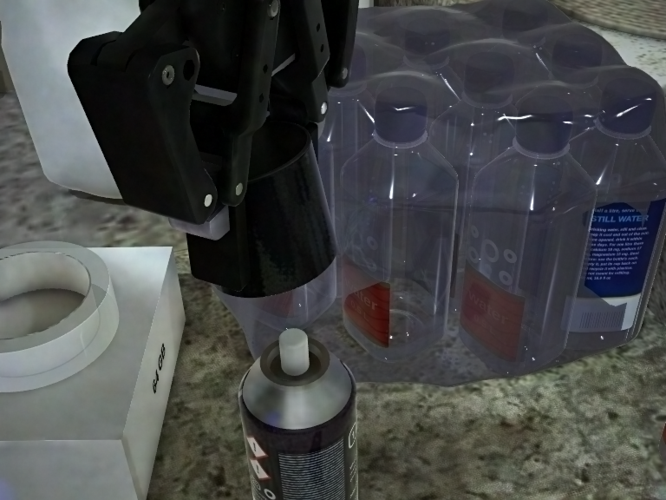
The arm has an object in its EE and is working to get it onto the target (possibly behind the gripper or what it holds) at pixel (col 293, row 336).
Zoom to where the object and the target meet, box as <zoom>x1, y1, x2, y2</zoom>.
<zoom>160, 120, 420, 380</zoom>
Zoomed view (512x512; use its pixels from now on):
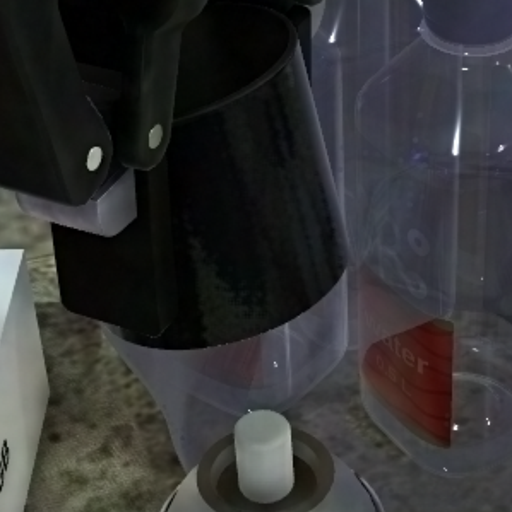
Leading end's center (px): [222, 272]
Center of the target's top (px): [261, 425]
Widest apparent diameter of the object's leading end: 261 px
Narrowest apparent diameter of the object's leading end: 133 px
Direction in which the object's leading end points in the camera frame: [0.20, 0.83, 0.52]
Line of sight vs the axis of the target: 47°
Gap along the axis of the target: 37.1 mm
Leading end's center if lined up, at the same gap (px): [251, 289]
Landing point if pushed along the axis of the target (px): [234, 408]

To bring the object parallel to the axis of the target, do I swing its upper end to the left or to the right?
Right

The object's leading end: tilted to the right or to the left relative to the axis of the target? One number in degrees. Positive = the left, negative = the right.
-10

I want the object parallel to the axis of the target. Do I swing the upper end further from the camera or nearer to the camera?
Nearer

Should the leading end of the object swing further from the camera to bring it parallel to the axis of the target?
Yes

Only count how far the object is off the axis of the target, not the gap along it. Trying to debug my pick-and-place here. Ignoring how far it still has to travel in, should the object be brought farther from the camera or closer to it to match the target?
Closer

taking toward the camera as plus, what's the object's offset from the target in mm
-6.1 mm
